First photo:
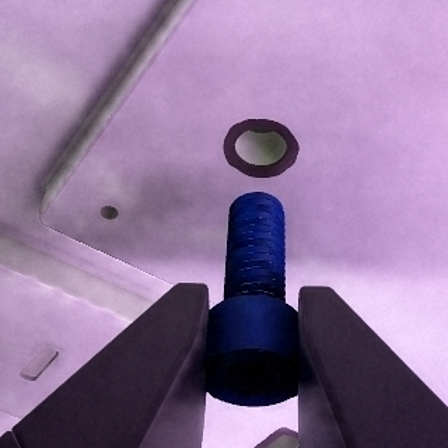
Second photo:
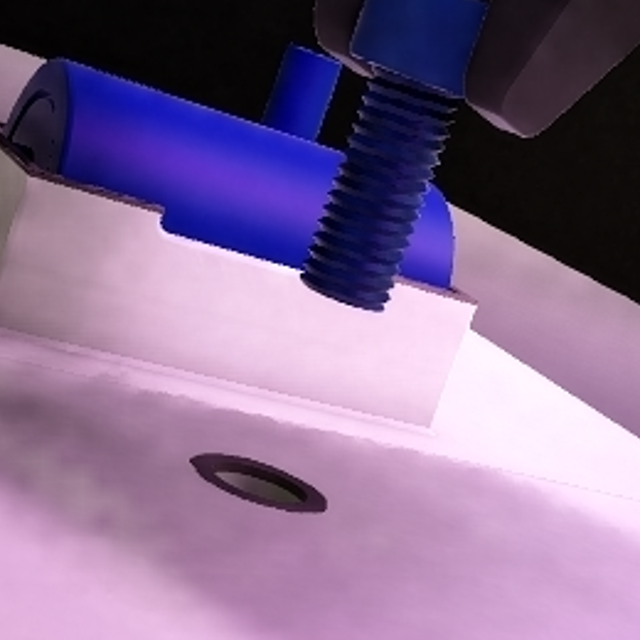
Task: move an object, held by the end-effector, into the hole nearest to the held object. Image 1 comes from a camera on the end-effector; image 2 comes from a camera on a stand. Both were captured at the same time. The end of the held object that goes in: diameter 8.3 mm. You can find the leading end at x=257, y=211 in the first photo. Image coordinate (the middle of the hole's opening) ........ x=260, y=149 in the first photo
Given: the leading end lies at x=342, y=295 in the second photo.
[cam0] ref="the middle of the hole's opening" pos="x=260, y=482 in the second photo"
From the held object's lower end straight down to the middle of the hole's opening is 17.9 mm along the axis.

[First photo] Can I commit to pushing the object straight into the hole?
No. Shift the object 2.6 mm away from the camera. Then push it straight in.
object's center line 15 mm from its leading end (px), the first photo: x=254, y=292
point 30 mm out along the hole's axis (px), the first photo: x=255, y=286
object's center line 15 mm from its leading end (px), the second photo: x=398, y=135
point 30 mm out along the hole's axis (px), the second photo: x=375, y=163
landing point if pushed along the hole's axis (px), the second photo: x=275, y=480
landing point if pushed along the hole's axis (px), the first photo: x=260, y=136
